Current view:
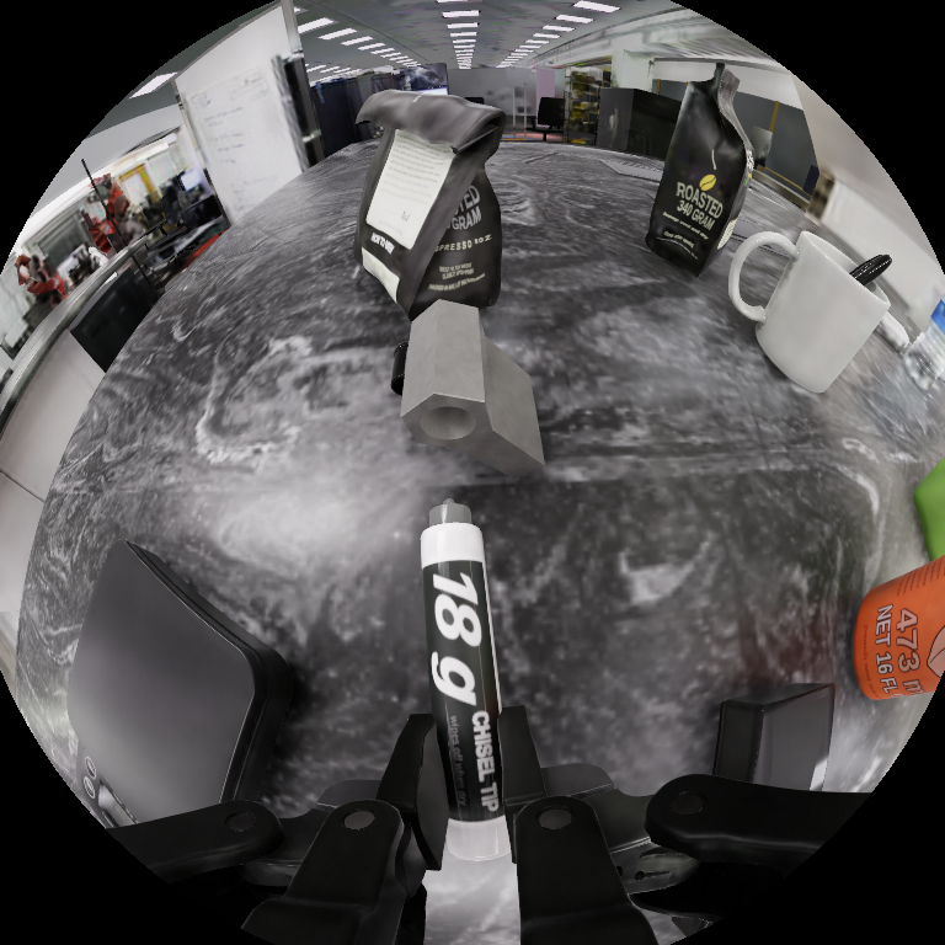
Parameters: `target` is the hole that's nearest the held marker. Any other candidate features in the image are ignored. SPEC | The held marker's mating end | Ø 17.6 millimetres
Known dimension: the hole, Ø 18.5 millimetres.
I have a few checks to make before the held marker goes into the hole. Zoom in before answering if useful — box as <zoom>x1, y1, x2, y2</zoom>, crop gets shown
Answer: <zoom>280, 330, 660, 710</zoom>
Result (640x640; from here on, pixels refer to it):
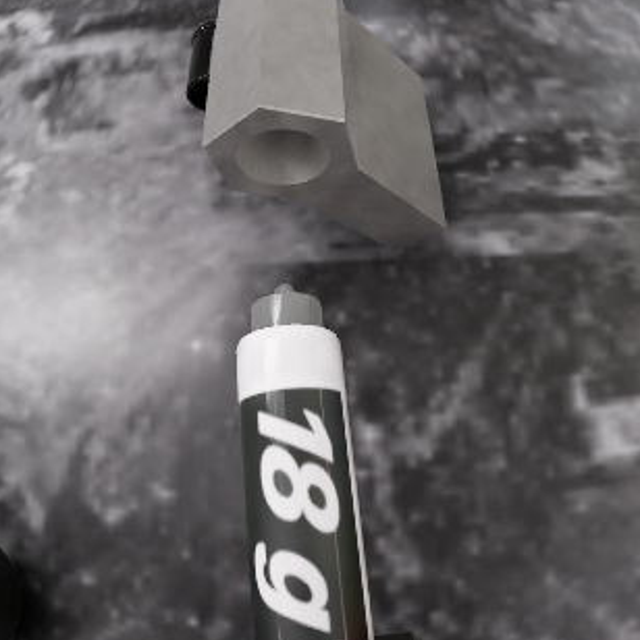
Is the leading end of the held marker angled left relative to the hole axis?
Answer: yes
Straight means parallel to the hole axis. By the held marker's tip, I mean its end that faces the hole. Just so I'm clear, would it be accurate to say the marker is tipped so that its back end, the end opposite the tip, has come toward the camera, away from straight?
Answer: Yes
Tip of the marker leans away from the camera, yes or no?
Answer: Yes
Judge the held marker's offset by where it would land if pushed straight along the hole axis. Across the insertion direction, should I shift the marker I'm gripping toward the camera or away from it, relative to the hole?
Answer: I should shift it toward the camera.
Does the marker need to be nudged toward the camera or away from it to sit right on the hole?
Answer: Toward it
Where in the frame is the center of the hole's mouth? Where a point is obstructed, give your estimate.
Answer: (282, 158)
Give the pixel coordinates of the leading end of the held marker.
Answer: (284, 285)
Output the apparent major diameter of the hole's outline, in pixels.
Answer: 93 px
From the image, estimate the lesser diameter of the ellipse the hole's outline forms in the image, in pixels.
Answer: 56 px
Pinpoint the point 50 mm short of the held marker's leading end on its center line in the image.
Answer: (308, 575)
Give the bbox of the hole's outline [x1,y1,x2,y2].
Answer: [236, 129, 329, 185]
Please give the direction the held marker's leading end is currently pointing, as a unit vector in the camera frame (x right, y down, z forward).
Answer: [-0.10, -0.86, 0.51]
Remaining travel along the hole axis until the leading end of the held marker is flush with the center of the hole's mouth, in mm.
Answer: 26.6 mm
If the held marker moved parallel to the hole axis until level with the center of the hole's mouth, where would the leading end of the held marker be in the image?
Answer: (284, 164)
